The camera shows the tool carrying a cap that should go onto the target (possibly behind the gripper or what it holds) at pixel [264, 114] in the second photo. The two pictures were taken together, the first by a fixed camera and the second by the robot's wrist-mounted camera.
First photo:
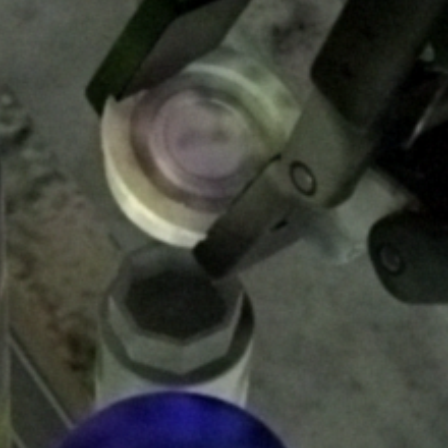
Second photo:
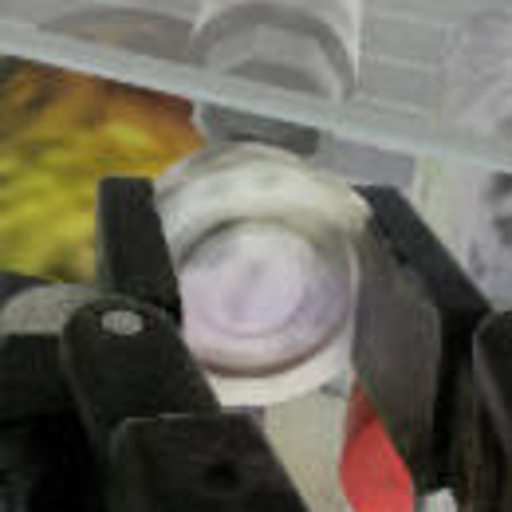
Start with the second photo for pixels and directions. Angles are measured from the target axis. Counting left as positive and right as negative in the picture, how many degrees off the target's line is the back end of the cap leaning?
-16°

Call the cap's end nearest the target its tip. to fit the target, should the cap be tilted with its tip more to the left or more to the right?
right

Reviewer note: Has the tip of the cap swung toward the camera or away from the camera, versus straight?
The tip has swung 6° away from the camera.

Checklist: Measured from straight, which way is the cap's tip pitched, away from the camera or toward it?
The tip is pitched 6° away from the camera.

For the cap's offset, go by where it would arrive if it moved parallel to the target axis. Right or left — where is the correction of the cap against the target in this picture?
Right

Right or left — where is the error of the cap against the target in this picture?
Left

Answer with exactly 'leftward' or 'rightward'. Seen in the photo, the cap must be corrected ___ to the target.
rightward

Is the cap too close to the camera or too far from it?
Too close

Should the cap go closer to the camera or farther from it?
Farther

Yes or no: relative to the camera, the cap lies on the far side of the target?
No
